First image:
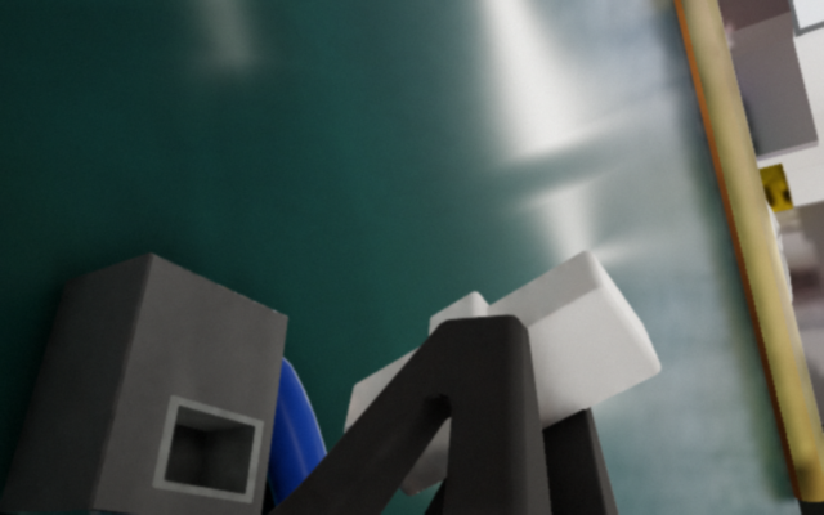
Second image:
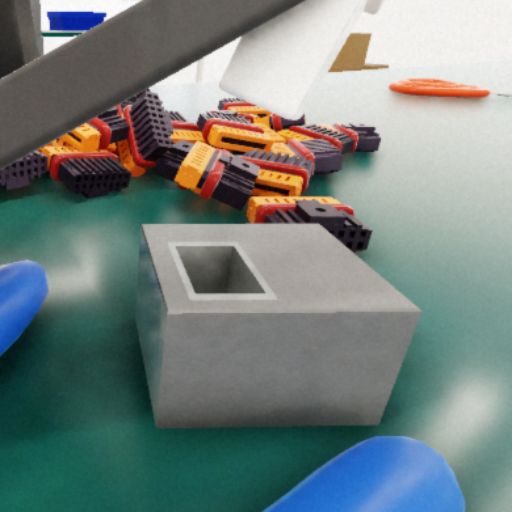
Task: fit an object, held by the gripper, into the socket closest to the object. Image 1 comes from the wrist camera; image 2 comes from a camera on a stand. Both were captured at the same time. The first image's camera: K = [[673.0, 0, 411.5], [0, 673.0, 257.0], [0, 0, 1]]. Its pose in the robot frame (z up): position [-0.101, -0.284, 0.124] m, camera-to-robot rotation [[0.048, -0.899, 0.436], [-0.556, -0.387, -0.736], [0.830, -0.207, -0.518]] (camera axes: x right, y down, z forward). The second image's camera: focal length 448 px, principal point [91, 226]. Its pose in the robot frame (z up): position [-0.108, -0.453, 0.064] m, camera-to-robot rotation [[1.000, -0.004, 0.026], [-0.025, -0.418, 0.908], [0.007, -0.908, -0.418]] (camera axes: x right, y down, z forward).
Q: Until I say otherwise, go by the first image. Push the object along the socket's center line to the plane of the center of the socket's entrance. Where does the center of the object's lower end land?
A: [241, 452]
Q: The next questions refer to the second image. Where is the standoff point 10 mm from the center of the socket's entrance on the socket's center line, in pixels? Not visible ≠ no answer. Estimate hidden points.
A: [222, 223]
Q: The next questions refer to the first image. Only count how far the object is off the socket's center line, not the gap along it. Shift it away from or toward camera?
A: Toward
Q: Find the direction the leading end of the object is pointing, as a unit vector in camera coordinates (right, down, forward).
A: [-0.80, 0.51, 0.32]
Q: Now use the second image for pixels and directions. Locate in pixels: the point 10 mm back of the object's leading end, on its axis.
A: [294, 44]
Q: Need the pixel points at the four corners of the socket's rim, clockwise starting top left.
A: [175, 246], [233, 245], [266, 293], [195, 293]
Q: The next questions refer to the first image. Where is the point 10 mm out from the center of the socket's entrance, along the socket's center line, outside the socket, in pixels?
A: [249, 448]
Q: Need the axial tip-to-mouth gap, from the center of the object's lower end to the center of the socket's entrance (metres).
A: 0.0341
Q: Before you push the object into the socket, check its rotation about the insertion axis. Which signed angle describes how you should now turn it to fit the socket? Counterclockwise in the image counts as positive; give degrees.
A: +31°
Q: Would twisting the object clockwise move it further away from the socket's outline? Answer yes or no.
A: Yes
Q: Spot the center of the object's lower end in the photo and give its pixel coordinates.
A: [378, 441]
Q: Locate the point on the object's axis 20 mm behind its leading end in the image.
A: [473, 390]
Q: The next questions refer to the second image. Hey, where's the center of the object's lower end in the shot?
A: [260, 106]
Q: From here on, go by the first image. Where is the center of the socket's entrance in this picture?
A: [213, 451]
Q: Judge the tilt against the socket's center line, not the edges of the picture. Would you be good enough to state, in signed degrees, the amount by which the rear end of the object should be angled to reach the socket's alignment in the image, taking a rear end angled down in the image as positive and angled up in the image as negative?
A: +20°
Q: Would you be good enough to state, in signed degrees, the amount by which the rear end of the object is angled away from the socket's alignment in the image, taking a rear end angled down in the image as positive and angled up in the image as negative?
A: -20°
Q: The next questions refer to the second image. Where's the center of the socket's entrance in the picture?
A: [216, 267]
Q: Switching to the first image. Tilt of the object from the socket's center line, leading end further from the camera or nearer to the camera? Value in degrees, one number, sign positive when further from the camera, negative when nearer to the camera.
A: -5
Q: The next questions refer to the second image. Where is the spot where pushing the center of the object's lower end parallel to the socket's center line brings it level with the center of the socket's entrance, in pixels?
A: [231, 286]
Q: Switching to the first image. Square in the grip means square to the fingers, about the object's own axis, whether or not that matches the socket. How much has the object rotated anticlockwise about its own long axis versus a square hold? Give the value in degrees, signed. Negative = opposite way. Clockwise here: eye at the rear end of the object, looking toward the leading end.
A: -16
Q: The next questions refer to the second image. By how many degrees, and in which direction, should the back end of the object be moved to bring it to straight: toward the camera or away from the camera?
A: 7°, toward the camera
